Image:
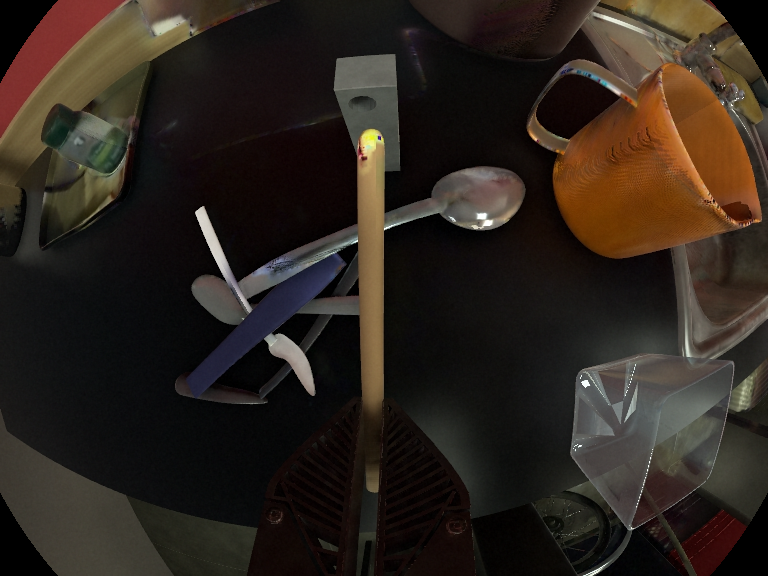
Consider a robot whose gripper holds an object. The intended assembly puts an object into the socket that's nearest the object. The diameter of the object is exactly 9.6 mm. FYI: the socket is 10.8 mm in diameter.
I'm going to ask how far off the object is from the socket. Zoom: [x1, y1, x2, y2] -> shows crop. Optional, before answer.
[290, 80, 440, 230]
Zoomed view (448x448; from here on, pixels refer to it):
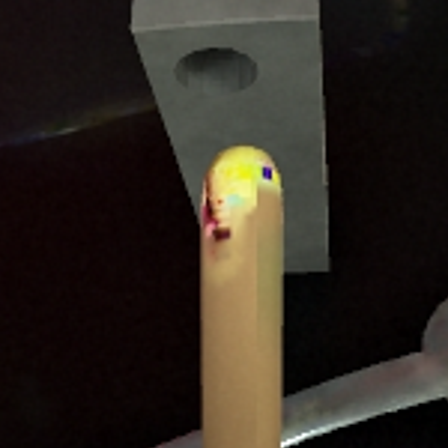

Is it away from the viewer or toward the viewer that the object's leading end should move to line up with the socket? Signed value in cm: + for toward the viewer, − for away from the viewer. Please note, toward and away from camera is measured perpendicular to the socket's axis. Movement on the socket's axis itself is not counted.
-0.10
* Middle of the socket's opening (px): (216, 72)
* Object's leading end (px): (242, 150)
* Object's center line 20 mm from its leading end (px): (242, 301)
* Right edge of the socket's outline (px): (259, 72)
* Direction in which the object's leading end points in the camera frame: [-0.01, -1.00, -0.04]
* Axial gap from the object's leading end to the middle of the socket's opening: 1.30 cm
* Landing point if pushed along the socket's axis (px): (243, 67)
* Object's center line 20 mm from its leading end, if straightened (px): (241, 298)
